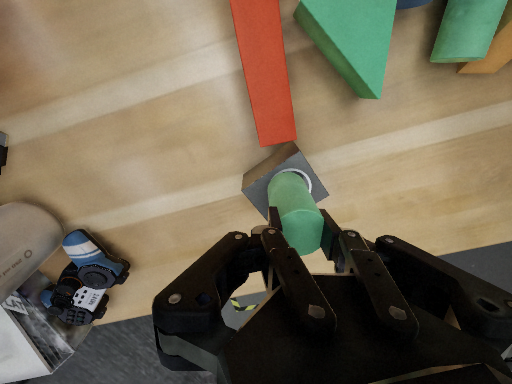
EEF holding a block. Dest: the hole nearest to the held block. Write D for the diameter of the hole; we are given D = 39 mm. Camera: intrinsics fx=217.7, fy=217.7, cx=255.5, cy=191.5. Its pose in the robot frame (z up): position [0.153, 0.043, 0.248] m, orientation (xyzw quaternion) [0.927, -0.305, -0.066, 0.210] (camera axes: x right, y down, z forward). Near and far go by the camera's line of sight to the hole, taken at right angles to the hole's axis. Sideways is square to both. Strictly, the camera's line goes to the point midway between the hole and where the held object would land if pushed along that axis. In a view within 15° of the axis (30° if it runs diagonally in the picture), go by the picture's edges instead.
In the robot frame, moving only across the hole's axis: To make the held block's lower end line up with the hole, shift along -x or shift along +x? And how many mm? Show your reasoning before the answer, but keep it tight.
Move right ≈ 3.5 mm, along [0.96, -0.28, 0.00]
Move to the far side ≈ 2.0 mm, along [-0.28, -0.96, 0.00]
x: 3.5 × 0.96 + 2.0 × -0.28 = 2.8 mm
Final answer: +x, 2.8 mm
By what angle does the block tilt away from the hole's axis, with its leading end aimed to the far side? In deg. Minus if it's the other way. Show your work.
Leading end at [286, 189]
50 mm back along its center line: [294, 216]
If it were straight, that would be at [294, 216]
The difference has a component of 0.3 px to the near side
At about 1.07 px/mm, that's 0.3 / 1.07 = 0.3 mm
Its tail end leans asin(0.3 / 50) = 0° that way
Final answer: 0
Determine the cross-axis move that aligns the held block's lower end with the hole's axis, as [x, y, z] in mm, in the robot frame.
[2.8, -2.9, 0.0]
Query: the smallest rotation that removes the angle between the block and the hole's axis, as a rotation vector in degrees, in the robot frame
[0, 0, 0]
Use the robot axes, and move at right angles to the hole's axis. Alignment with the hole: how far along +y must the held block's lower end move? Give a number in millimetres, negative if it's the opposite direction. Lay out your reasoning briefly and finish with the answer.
Move right ≈ 3.5 mm, along [0.96, -0.28, 0.00]
Move to the far side ≈ 2.0 mm, along [-0.28, -0.96, 0.00]
y: 3.5 × -0.28 + 2.0 × -0.96 = -2.9 mm
Final answer: -2.9
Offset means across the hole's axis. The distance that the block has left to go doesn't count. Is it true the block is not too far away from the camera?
Yes
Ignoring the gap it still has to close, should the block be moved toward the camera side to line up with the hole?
No
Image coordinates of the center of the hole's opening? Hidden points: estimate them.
[289, 188]
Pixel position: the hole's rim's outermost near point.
[284, 171]
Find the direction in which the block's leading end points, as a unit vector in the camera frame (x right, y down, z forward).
[0.00, -0.43, 0.90]
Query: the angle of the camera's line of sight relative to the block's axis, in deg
26°
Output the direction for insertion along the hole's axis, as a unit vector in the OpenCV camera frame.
[-0.01, -0.43, 0.90]
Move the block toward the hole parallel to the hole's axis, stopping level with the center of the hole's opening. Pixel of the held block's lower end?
[286, 188]
